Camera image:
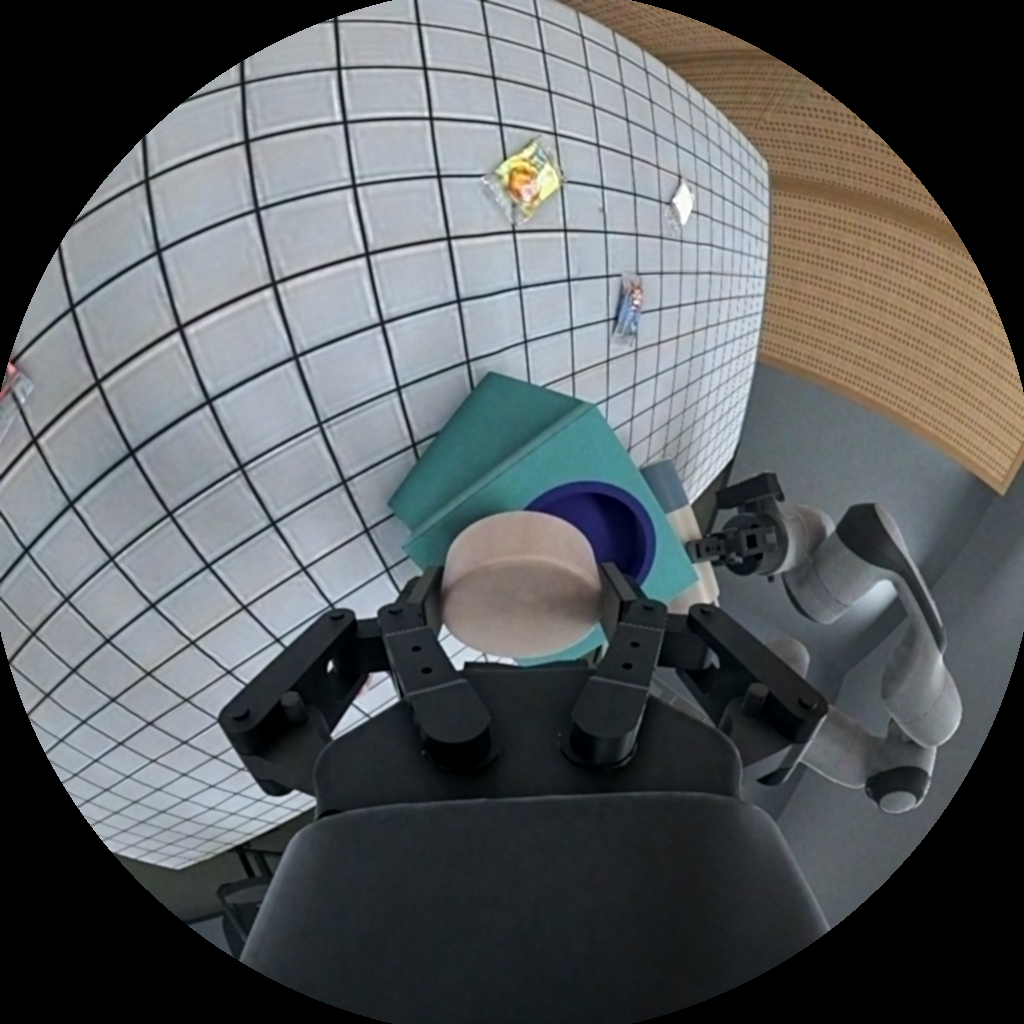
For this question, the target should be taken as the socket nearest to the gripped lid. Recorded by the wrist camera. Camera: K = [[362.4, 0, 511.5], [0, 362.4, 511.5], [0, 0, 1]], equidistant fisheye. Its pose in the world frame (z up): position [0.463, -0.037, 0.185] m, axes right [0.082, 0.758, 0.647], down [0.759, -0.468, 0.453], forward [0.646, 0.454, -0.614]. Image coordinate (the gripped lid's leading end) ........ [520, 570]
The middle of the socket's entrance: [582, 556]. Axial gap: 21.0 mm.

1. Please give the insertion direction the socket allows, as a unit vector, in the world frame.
[0.34, 0.58, -0.74]
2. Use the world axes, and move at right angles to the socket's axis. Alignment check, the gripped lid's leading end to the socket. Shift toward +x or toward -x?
+x
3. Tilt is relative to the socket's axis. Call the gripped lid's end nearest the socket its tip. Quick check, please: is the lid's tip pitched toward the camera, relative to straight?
Yes
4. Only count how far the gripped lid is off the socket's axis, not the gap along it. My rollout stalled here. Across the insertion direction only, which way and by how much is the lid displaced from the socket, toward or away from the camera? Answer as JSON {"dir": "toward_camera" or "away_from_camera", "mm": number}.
{"dir": "toward_camera", "mm": 13}
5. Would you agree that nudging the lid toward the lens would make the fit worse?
Yes
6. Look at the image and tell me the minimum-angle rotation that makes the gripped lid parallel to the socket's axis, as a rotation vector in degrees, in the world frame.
[-2, -12, -10]
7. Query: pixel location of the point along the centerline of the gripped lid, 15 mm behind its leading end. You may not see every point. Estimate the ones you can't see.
[521, 596]
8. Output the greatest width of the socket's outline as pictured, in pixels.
134 px
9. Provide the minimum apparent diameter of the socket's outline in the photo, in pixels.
116 px
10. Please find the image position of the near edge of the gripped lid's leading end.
[499, 512]
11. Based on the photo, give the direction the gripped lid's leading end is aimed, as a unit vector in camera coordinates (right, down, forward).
[-0.01, -0.59, 0.80]
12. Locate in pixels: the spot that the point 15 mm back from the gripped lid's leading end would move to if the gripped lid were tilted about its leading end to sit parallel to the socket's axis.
[521, 588]
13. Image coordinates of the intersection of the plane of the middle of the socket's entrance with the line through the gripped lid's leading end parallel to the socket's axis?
[519, 548]
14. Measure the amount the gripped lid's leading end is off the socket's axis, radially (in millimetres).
32 mm
